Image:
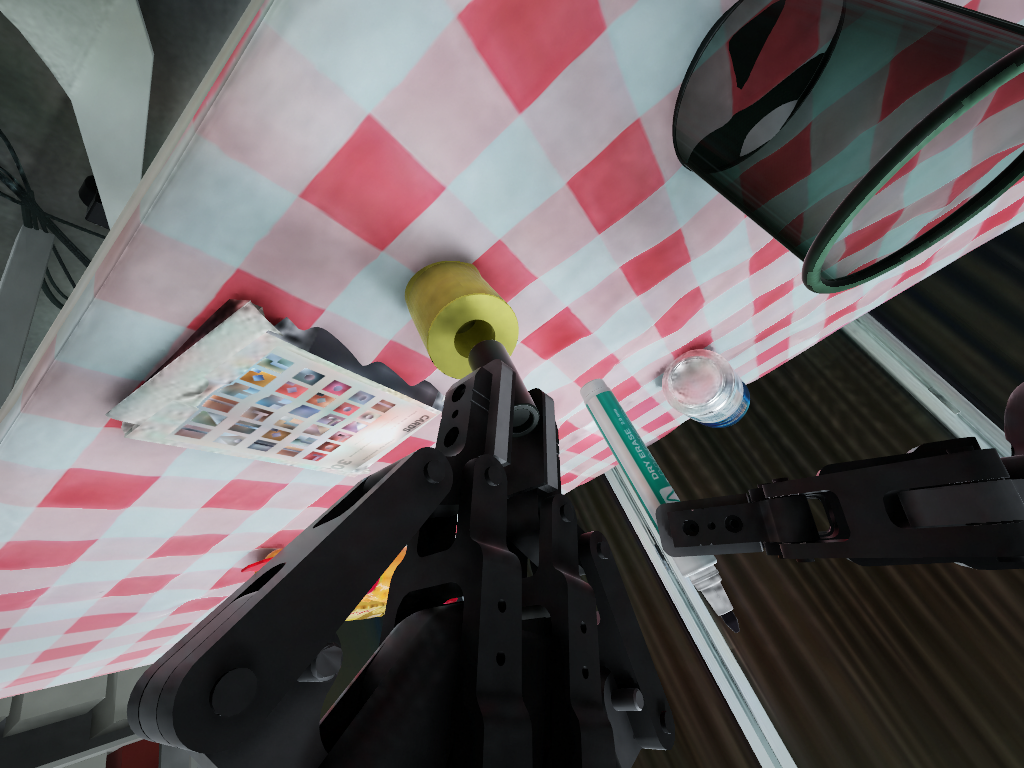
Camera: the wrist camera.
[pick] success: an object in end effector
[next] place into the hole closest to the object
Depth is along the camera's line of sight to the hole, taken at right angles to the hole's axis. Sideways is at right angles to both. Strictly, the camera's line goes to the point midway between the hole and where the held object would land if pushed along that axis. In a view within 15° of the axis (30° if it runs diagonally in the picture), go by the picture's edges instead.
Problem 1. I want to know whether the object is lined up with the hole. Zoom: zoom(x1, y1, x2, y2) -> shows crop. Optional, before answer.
zoom(420, 310, 570, 460)
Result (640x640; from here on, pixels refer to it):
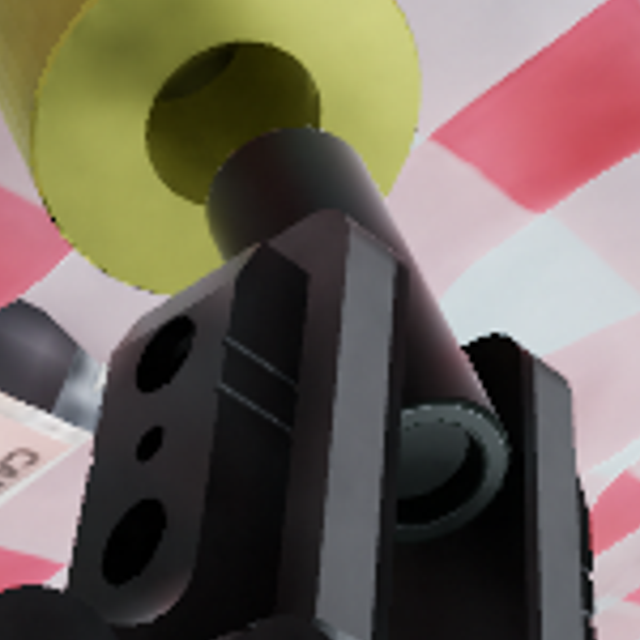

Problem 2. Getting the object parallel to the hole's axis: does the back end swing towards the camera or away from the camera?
Away

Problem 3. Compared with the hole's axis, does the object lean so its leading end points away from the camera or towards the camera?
Away

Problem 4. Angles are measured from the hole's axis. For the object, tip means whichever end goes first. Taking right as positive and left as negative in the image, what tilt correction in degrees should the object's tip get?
-4.3°

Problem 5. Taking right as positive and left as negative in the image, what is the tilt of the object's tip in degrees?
4.3°
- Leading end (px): (288, 201)
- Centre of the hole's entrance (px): (235, 126)
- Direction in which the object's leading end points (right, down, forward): [-0.29, -0.53, 0.80]
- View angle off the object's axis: 32.1°
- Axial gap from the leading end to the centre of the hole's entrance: 17 mm
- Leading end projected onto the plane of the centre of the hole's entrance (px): (234, 122)
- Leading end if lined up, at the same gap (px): (289, 205)
